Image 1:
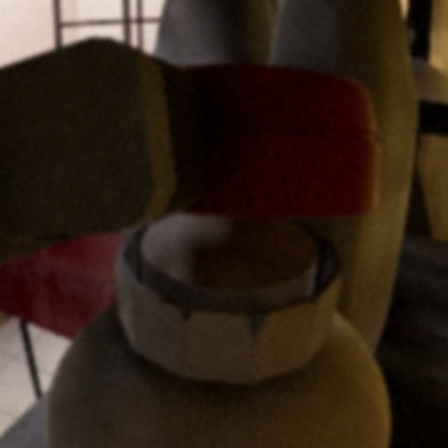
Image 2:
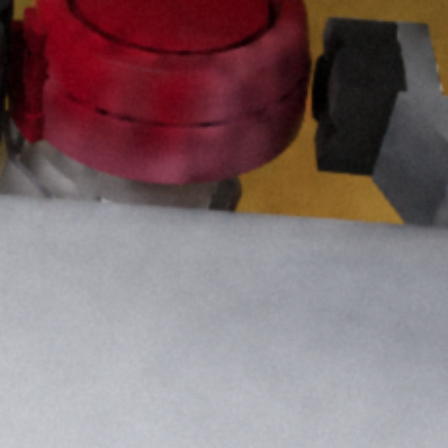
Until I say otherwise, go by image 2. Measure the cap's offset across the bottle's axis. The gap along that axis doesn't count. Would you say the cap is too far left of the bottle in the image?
No
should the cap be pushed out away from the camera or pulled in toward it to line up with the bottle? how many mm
pulled in toward the camera, 2.0 mm
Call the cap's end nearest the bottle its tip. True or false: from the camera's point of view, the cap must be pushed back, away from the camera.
False
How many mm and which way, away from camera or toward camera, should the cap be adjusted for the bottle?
2.0 mm toward the camera.
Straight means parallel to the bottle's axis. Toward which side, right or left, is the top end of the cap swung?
left
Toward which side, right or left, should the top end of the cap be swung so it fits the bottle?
right
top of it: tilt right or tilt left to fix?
right
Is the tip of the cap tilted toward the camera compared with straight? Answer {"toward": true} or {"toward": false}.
{"toward": false}
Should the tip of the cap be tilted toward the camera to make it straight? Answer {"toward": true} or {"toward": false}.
{"toward": true}
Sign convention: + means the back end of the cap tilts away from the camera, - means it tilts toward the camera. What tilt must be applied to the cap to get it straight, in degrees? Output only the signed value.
+7
